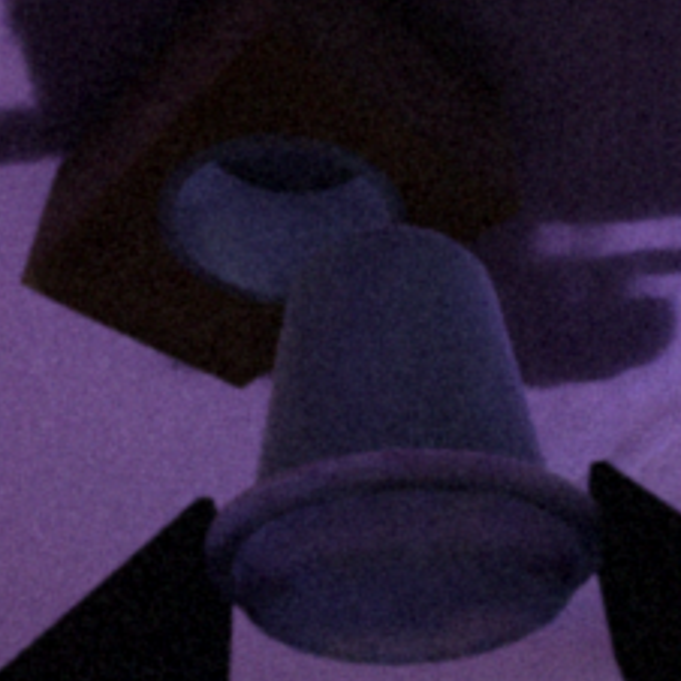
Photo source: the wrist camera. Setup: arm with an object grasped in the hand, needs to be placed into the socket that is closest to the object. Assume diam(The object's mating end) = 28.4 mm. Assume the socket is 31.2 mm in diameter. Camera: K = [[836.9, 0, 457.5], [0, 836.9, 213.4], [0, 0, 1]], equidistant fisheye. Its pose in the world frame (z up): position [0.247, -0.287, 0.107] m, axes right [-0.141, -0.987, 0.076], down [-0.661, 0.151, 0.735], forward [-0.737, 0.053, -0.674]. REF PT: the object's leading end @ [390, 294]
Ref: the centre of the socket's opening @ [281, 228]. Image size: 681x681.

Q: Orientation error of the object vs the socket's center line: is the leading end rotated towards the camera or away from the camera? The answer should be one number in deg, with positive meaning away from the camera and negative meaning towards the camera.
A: 7
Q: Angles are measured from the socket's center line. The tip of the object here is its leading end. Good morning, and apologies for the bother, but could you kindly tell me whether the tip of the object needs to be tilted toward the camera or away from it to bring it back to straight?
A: Toward
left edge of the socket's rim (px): [174, 224]
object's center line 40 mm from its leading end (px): [409, 602]
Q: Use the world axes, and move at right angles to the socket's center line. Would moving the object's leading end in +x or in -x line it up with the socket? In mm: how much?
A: -x, 3.8 mm
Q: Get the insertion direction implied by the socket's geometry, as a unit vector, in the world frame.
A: [0.00, 0.00, -1.00]
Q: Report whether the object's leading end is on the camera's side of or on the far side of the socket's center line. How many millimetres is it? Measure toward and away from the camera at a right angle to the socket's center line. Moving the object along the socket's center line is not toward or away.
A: camera's side, 8.0 mm
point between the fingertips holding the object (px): [402, 506]
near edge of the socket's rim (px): [279, 147]
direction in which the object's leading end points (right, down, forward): [-0.09, -0.65, 0.76]
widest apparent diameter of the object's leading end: 199 px
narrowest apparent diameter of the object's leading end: 139 px
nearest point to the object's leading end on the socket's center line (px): [273, 328]
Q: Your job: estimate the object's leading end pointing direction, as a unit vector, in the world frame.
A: [-0.11, 0.03, -0.99]
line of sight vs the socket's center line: 49°
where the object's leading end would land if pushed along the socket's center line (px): [387, 192]
